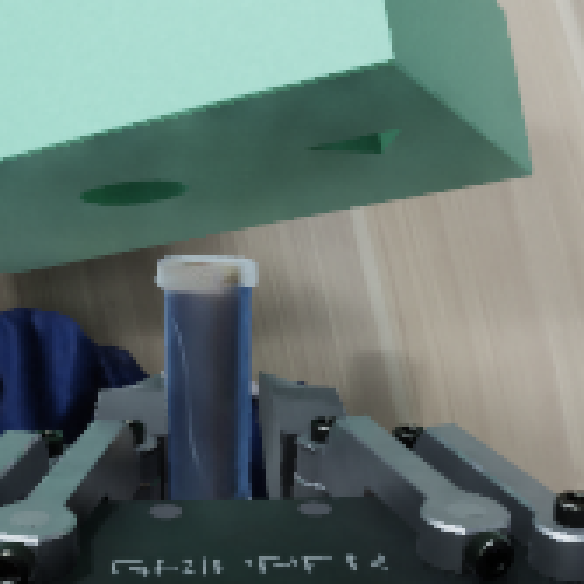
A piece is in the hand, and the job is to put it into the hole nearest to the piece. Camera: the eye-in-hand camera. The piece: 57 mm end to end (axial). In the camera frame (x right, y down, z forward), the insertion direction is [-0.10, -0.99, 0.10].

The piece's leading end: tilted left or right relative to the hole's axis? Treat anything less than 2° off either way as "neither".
right
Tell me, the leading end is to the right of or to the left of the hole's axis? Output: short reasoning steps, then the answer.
Leading end at (206, 259), hole at (133, 193)
Gap along the axis ≈ 16.3 mm
Pushed straight in, it lands at (198, 182)
Its miss has a component of 65.0 px right
Scale that way ≈ 4.74 px/mm
Offset = 65.0 / 4.74 = 13.7 mm
Answer: right
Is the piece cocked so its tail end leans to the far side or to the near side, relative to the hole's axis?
far side
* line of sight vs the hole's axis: 78°
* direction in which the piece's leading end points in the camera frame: [0.01, -0.99, -0.11]
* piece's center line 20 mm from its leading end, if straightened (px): (216, 355)
